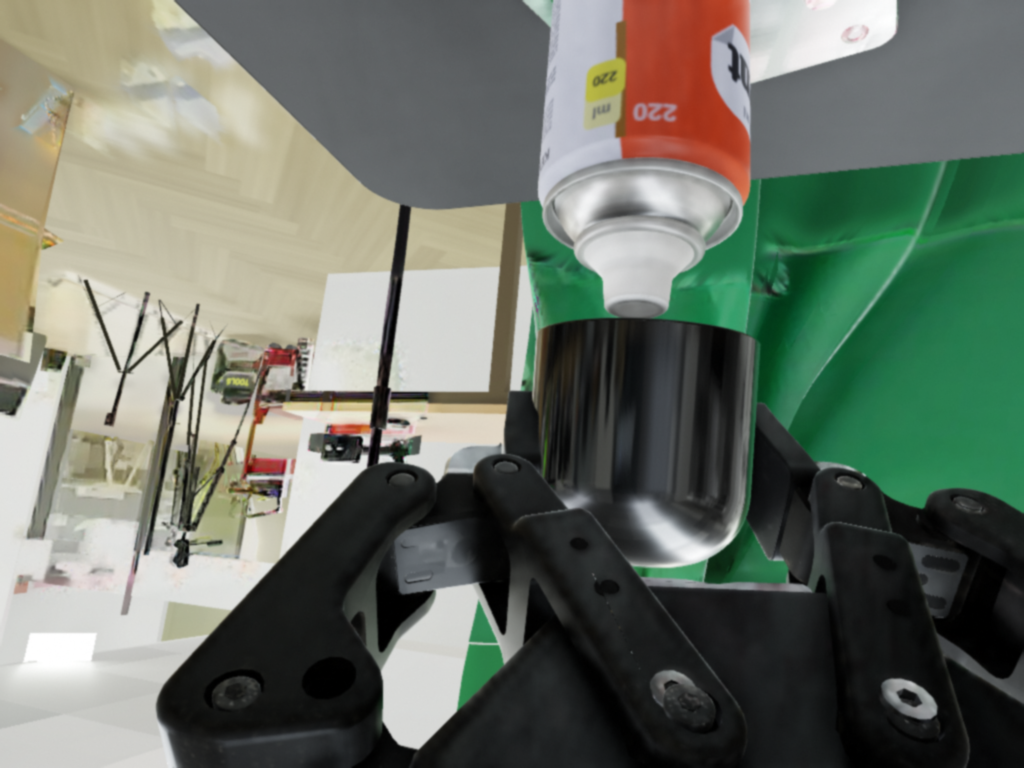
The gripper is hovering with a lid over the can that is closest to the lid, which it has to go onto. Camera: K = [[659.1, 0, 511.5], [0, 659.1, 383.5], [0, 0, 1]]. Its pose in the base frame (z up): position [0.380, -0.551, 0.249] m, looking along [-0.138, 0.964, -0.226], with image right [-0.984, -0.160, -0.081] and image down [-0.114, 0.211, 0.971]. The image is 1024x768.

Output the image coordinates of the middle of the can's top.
[635, 310]

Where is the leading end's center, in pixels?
[644, 342]

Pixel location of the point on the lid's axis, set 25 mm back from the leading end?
[638, 443]

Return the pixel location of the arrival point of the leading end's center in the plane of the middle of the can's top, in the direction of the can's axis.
[645, 313]

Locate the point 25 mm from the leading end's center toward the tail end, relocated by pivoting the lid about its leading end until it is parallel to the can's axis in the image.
[640, 442]

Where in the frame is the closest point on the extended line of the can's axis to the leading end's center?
[634, 339]

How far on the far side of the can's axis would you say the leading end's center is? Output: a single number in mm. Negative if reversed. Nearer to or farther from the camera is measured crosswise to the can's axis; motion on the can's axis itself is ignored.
2.1

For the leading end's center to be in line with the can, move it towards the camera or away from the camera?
towards

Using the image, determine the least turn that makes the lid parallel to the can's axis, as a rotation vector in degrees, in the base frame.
[7, 1, 0]

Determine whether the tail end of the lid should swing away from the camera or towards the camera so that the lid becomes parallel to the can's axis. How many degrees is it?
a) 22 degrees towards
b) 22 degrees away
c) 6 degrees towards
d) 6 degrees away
c

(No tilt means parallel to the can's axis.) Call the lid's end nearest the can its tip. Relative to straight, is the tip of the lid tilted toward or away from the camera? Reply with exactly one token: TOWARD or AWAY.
TOWARD

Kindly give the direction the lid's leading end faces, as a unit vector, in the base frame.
[0.01, -0.11, -0.99]

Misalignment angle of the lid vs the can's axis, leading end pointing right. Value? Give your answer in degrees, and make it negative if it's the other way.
1
